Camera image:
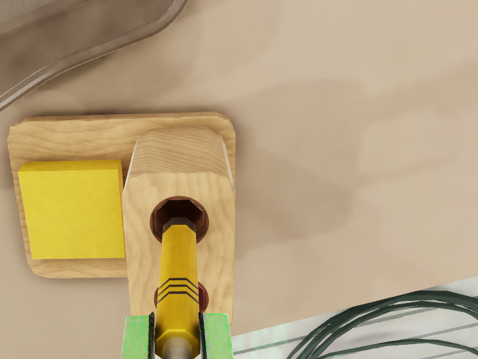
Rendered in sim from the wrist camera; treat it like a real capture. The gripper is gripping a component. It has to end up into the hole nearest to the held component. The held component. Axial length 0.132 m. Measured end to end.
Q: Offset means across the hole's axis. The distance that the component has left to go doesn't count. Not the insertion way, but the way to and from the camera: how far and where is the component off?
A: 1.5 mm too far from the camera
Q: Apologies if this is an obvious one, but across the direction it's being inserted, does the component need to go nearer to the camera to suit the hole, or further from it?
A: nearer
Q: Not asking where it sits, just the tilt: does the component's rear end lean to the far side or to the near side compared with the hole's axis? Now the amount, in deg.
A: 1 deg to the near side
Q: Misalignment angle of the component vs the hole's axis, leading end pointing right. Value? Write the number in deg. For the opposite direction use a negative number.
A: 0
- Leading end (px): (179, 230)
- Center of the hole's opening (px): (179, 223)
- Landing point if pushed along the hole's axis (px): (179, 226)
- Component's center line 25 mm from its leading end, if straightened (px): (179, 262)
